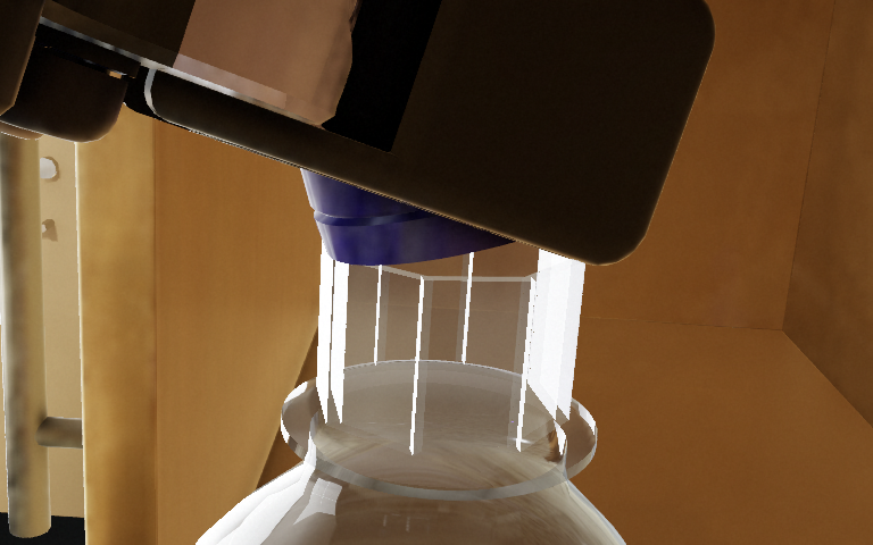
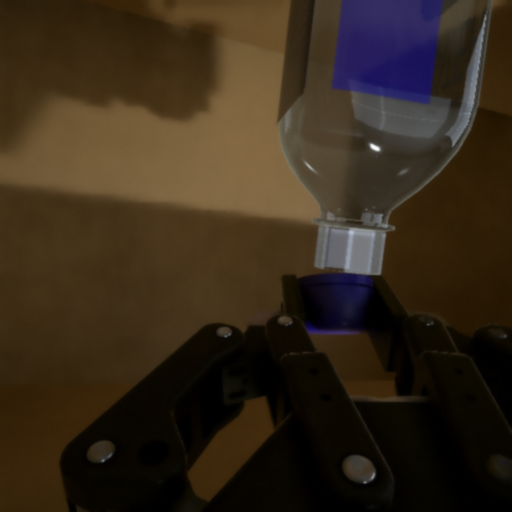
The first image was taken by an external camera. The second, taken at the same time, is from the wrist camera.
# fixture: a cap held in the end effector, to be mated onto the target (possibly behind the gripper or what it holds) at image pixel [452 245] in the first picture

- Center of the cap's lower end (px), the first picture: (487, 205)
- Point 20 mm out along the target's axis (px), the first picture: (467, 34)
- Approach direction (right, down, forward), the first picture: [-0.06, 0.96, 0.27]
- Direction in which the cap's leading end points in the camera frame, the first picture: [0.25, 0.93, 0.26]
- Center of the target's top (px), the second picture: (346, 270)
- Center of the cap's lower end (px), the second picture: (332, 281)
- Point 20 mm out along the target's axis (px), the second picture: (340, 320)
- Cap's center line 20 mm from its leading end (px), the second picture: (334, 332)
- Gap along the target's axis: 5.0 mm
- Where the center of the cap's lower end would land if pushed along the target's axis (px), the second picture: (334, 268)
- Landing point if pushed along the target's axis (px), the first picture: (483, 258)

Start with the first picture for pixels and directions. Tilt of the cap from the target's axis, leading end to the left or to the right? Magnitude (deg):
Right, 18°

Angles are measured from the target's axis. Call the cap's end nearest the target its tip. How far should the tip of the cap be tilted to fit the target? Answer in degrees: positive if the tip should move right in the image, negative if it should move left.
-18°

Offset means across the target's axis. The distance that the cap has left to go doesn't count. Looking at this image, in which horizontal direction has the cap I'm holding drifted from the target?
To the right.

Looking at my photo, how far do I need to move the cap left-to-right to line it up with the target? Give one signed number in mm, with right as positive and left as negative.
-3.1 mm

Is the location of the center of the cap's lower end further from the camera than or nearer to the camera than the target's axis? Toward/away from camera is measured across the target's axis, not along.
Nearer

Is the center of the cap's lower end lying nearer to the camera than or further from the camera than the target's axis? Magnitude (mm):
Nearer, 3.9 mm

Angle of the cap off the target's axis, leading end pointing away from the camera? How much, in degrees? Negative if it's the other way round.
1
